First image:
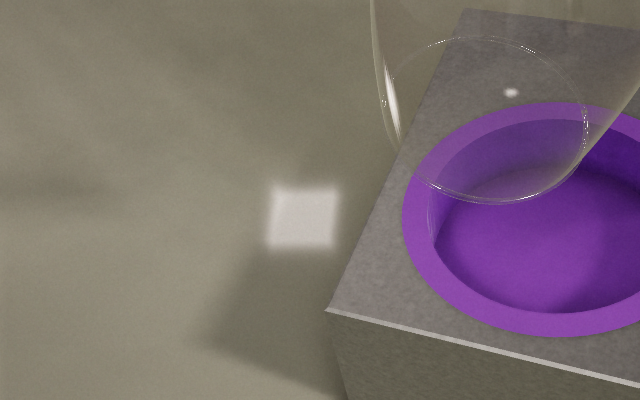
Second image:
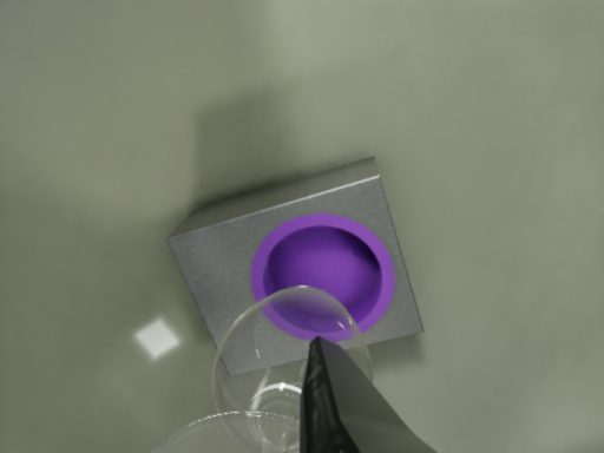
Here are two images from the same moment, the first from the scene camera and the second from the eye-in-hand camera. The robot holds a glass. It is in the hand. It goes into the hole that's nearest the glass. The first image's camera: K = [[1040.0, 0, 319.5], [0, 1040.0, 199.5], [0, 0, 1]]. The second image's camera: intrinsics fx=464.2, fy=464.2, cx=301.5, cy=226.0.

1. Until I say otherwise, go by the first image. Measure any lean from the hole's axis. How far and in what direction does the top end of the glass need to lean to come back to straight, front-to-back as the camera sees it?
8° away from the camera
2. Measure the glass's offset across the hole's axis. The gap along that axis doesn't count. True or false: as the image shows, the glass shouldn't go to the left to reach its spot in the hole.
True
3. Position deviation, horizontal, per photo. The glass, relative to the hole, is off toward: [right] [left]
Left
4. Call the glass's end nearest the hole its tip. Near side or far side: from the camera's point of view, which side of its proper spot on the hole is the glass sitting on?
Far side
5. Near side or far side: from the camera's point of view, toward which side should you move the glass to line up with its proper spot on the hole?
Near side
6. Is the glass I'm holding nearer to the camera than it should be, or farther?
It's farther than it should be.
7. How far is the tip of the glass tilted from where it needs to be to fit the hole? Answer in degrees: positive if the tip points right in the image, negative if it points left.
-12°
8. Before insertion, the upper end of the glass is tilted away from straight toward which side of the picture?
Right
